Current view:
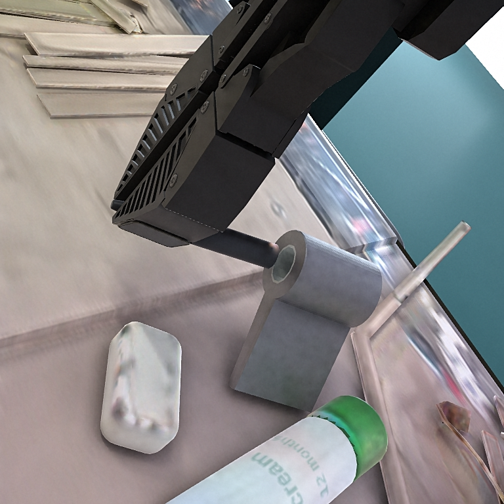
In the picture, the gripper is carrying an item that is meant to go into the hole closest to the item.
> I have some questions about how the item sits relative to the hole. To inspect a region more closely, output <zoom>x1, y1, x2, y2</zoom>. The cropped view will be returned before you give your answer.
<zoom>180, 220, 300, 340</zoom>
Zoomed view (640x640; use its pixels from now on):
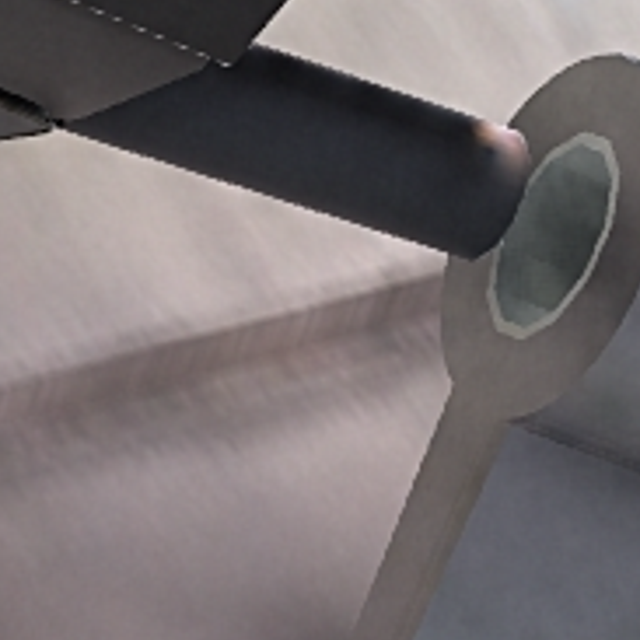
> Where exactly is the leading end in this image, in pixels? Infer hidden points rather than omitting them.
(504, 199)
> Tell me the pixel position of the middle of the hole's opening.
(552, 235)
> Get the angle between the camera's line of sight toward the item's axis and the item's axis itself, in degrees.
65
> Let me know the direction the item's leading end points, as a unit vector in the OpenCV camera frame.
[0.87, 0.28, 0.40]
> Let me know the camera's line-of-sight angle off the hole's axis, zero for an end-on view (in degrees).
60
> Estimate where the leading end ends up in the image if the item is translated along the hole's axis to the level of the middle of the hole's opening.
(525, 208)
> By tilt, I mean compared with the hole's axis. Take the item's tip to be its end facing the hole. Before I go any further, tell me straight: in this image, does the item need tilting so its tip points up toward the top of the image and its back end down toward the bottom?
No
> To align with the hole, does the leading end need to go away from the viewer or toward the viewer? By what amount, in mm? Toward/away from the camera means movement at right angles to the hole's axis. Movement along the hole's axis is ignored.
5.8 mm toward
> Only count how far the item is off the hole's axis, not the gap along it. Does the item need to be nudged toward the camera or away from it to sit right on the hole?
Toward it
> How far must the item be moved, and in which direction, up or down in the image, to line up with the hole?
1.3 mm down
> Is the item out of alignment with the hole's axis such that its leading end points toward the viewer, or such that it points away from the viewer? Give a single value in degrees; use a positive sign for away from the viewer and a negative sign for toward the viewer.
-4
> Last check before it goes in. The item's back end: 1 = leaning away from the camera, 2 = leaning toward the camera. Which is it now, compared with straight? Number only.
1
